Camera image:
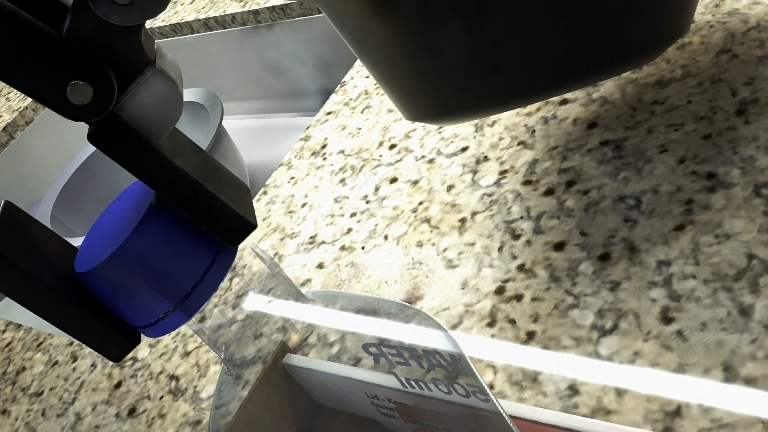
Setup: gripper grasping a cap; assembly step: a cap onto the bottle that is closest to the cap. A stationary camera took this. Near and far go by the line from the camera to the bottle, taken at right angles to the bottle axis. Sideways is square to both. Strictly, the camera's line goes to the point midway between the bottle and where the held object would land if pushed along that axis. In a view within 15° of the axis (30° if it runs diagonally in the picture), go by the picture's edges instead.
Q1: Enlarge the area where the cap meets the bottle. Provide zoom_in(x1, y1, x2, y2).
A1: zoom_in(100, 180, 330, 410)
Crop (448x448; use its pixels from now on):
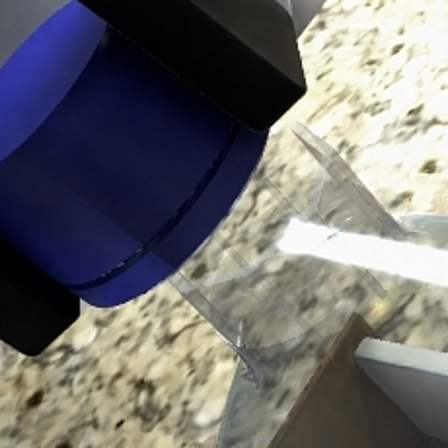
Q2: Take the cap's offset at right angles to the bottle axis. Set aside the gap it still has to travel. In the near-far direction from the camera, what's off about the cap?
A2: It's too near the camera.
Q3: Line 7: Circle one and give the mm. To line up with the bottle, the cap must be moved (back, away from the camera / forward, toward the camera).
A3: Back, away from the camera, 1.6 mm
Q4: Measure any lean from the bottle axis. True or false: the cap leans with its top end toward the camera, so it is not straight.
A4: False
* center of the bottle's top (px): [240, 202]
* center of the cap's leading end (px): [180, 191]
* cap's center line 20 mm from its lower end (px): [41, 89]
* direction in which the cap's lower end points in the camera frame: [0.63, 0.59, 0.51]
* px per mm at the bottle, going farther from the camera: 4.6
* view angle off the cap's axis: 67°
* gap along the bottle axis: 7.6 mm
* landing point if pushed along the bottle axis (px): [219, 231]
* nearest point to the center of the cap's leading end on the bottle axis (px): [202, 162]
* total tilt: 12°
